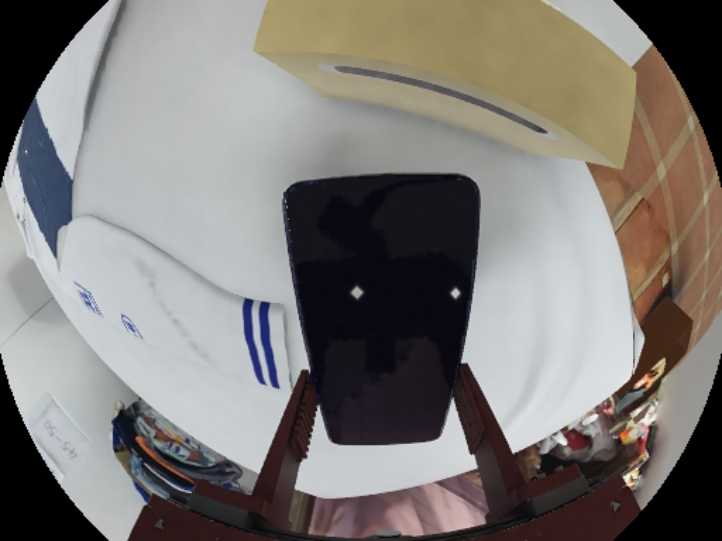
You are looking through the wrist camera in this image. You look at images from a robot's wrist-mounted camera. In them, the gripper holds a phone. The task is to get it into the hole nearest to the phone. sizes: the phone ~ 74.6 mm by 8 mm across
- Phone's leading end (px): [381, 172]
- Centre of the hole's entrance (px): [449, 92]
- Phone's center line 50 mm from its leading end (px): [385, 299]
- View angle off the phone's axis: 89°
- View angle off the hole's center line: 74°
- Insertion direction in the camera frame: [0.20, -0.86, -0.46]
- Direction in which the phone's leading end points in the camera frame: [-0.06, -0.93, -0.35]
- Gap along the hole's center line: 33.4 mm
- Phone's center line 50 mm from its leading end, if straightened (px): [354, 290]
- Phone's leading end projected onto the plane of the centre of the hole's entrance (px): [402, 84]
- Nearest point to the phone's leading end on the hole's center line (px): [425, 185]

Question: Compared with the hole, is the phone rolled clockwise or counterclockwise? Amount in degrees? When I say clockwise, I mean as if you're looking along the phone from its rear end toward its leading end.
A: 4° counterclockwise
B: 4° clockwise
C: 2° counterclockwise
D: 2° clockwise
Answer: B

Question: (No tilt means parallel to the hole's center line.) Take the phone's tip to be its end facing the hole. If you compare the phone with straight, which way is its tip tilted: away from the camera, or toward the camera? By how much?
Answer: Away from the camera, 5 degrees

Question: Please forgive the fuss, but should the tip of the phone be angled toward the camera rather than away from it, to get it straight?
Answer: Yes

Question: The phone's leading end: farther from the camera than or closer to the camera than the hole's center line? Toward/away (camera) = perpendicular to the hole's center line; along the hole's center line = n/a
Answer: Farther

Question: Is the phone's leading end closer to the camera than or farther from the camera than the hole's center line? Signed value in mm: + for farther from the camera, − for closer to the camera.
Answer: 5.4

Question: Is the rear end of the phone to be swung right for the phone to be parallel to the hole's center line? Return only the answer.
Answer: No

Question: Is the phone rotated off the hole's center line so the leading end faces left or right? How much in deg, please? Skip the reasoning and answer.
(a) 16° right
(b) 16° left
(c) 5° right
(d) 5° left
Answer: b

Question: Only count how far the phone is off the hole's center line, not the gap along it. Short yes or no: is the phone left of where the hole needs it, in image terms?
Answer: Yes

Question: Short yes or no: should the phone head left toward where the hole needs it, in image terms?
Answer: No
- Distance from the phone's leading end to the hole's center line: 16.6 mm
